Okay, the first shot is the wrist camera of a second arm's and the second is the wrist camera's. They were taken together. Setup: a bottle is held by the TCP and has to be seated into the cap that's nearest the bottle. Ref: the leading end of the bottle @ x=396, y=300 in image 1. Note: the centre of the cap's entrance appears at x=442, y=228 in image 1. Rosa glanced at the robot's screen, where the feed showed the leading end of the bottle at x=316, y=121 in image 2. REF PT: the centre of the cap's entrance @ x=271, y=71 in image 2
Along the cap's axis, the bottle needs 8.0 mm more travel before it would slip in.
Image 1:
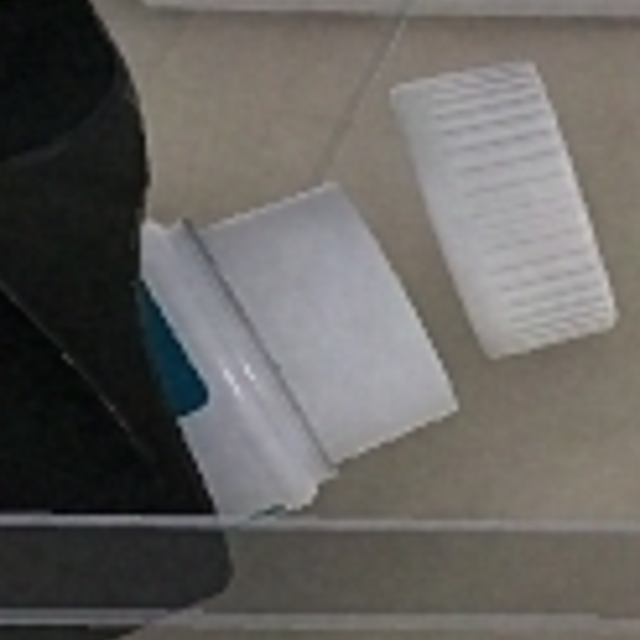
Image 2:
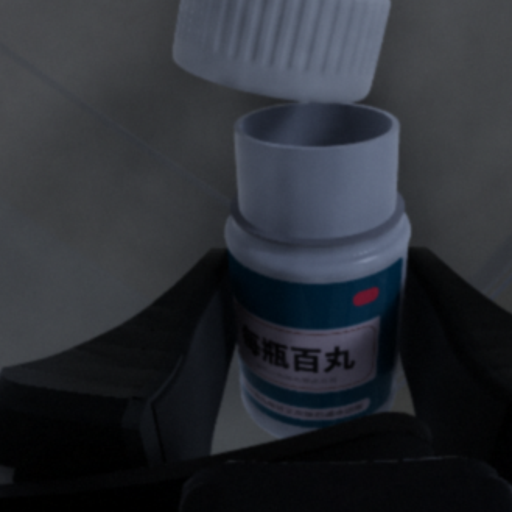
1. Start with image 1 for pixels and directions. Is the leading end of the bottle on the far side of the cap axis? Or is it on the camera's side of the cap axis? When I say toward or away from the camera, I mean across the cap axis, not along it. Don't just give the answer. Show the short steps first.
Image 1: leading end at x=396, y=300, cap at x=442, y=228
Image 2: leading end at x=316, y=121, cap at x=271, y=71
Let g be the gap along the axis, d the offset away from image 1's camera, and s the offset downward in image 1
s ≈ 7.4 mm
In image 1 it looks 8.4 mm out along the axis: 1.0 g - 0.06 d = 8.4
In image 2 it looks 10.1 mm across the axis (right is positive): -0.78 d + 0.63 s = 10.1
Solving: g = 8.0 mm, d = -7.0 mm
=> camera's side
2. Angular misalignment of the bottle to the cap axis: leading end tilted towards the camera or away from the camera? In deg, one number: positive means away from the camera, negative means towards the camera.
11
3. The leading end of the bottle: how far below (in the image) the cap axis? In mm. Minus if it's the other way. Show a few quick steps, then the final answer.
Leading end at x=396, y=300, cap at x=442, y=228
Gap along the axis ≈ 8.0 mm
Pushed straight in, it lands at x=459, y=284
Its miss has a component of 59.6 px down in the image
Scale that way ≈ 8.07 px/mm
Offset = 59.6 / 8.07 = 7.4 mm
=> 7.4
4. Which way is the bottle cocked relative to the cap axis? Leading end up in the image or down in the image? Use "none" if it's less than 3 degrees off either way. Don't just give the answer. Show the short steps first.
Leading end at x=396, y=300
20 mm back along its center line: x=237, y=363
If it were straight, that would be at x=230, y=341
The difference has a component of 22.4 px down in the image
At about 8.56 px/mm, that's 22.4 / 8.56 = 2.6 mm
Its tail end leans asin(2.6 / 20) = 7° that way, so its leading end points up in the image
=> up
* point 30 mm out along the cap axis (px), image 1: x=201, y=285
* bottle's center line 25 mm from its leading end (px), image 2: x=317, y=240
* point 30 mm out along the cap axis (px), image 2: x=242, y=218
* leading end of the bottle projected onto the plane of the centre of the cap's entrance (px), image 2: x=325, y=81
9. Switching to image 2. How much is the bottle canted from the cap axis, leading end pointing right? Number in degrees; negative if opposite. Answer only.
-13
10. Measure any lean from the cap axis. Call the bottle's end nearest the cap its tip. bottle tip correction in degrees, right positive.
13
